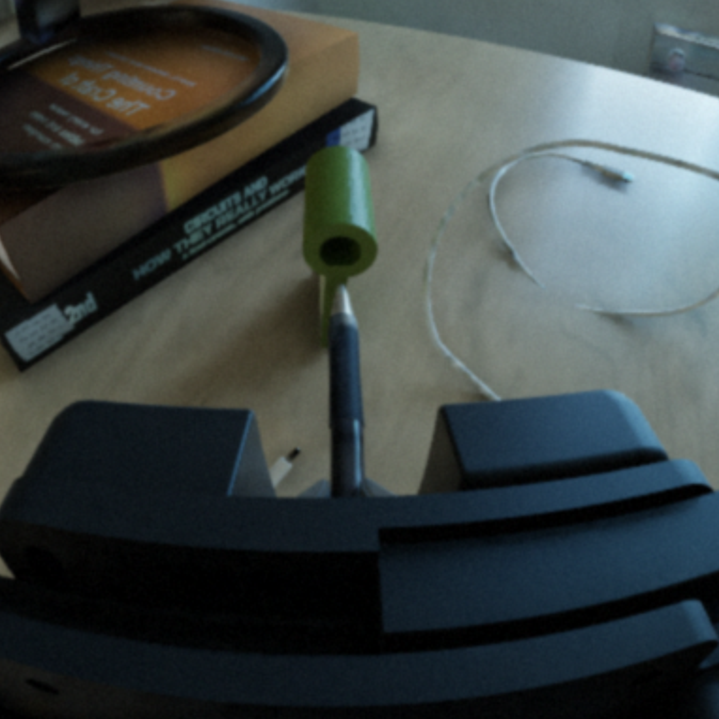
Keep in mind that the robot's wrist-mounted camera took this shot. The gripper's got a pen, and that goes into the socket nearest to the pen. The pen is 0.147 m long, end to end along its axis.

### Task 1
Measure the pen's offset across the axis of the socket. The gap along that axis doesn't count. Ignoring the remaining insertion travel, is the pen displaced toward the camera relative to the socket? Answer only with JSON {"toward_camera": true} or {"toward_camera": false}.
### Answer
{"toward_camera": false}
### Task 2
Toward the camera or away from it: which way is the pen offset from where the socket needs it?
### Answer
Away
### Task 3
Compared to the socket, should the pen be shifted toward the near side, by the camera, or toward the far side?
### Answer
Toward the near side, 9.9 mm.
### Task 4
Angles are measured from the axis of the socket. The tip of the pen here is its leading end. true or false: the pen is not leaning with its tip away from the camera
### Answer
true
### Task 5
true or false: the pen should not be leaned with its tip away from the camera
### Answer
false
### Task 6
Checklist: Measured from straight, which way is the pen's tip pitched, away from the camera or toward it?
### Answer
The tip is pitched 1.9° toward the camera.
